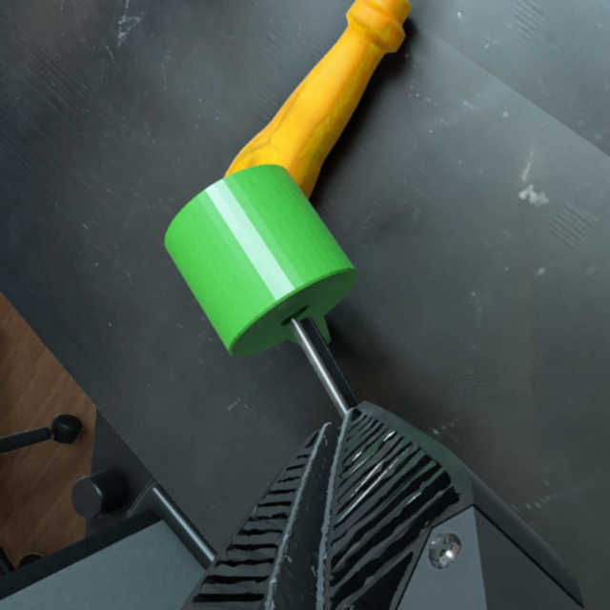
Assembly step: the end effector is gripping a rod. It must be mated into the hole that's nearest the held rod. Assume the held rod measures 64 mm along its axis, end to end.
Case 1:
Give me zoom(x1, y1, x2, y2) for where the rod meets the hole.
zoom(240, 250, 430, 440)
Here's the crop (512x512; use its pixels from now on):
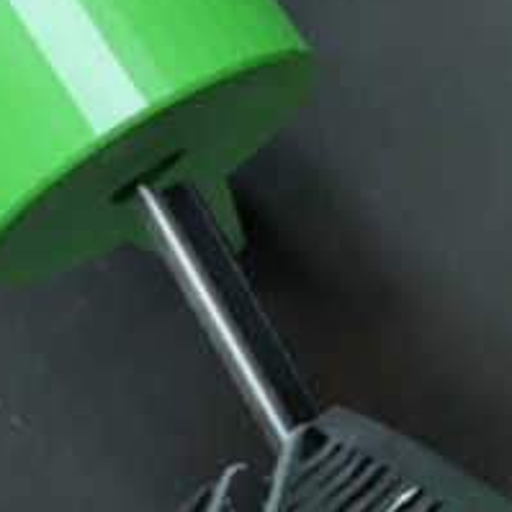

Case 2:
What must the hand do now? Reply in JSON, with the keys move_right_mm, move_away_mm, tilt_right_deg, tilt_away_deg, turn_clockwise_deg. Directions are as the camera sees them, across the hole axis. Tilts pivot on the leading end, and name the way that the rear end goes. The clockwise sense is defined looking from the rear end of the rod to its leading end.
{"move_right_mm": -0.3, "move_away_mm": 9.2, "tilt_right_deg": 3, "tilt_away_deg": 0, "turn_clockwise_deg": 0}
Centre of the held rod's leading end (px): (154, 179)
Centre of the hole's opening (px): (149, 177)
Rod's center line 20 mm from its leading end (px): (275, 390)
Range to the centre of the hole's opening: 15.9 cm
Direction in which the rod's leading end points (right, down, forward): [-0.48, -0.84, 0.24]
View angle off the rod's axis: 77°
